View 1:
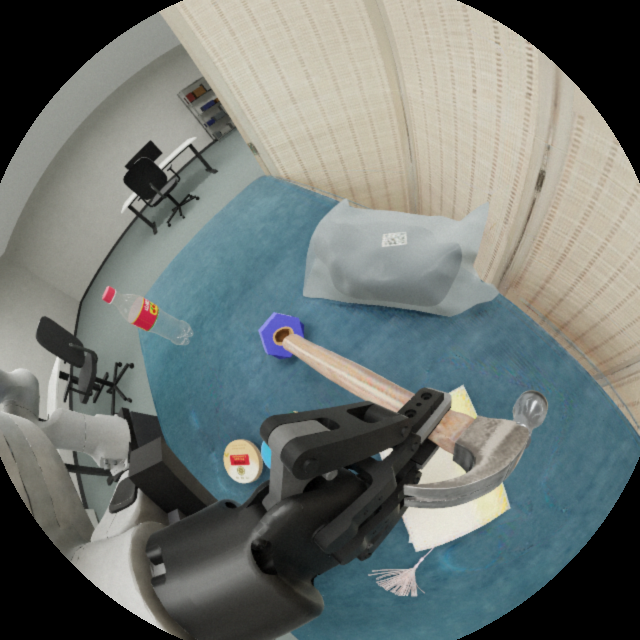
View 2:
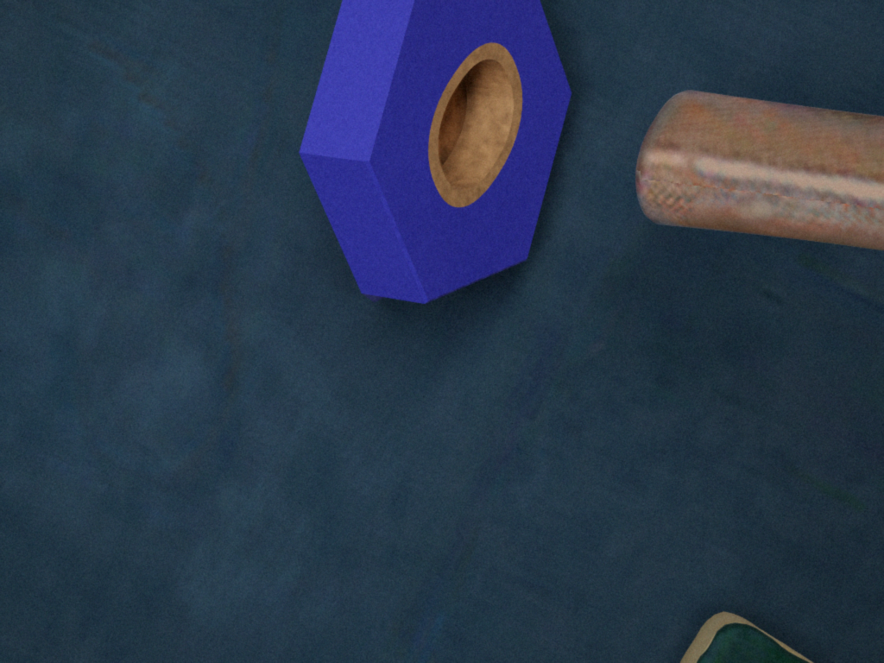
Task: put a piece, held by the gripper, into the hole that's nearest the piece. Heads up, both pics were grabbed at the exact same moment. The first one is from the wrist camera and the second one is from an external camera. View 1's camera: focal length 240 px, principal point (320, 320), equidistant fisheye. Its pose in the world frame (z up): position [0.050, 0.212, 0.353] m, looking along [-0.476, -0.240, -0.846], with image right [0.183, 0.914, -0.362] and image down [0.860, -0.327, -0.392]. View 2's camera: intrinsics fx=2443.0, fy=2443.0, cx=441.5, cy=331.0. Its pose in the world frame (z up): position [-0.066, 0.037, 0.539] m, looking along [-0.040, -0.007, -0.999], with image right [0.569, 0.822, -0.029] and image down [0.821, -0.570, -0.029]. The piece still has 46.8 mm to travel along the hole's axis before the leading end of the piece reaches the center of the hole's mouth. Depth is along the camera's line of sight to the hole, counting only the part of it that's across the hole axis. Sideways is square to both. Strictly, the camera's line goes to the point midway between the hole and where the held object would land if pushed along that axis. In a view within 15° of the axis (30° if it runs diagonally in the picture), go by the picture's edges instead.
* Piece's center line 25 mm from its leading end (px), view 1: (298, 346)
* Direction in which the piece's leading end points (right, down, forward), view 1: [-0.47, -0.14, 0.87]
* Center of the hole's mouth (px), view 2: (476, 124)
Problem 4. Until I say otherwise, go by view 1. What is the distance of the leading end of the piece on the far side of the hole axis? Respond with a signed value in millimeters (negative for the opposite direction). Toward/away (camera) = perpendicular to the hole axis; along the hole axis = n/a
-6.0
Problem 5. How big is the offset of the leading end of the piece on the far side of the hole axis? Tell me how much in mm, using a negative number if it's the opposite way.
-6.0
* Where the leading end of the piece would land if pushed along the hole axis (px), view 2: (459, 131)
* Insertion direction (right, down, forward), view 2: [-0.83, -0.14, 0.54]
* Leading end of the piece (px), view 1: (291, 341)
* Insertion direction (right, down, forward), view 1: [-0.48, -0.13, 0.87]
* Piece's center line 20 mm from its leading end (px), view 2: (761, 168)
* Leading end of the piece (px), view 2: (666, 155)
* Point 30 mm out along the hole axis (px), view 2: (606, 140)
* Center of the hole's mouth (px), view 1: (283, 336)
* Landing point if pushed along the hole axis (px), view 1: (279, 335)
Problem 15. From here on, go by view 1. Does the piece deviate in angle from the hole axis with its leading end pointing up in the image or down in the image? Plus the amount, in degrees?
Up, 1°
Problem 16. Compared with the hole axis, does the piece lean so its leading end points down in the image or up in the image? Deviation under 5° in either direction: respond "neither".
neither
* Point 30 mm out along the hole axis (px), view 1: (290, 340)
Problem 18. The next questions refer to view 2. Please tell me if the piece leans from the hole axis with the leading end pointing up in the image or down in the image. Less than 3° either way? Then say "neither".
neither
